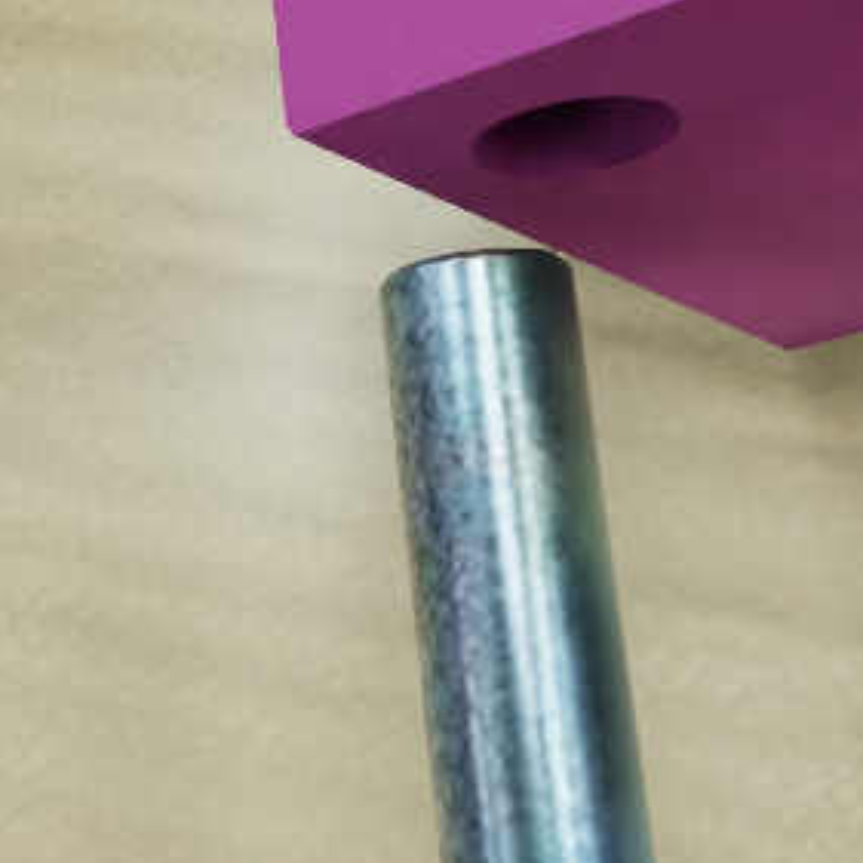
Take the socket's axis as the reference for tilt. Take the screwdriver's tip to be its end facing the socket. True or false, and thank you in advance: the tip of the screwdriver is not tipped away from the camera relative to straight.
True

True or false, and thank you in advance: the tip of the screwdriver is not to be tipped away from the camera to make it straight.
False

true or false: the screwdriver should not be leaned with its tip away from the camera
false

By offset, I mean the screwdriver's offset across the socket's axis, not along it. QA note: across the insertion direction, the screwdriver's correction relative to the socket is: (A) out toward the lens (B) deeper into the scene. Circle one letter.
A

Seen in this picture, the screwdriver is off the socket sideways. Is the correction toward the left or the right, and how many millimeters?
Toward the right, 6.3 mm

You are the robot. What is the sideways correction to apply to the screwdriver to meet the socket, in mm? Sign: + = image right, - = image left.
+6.3 mm
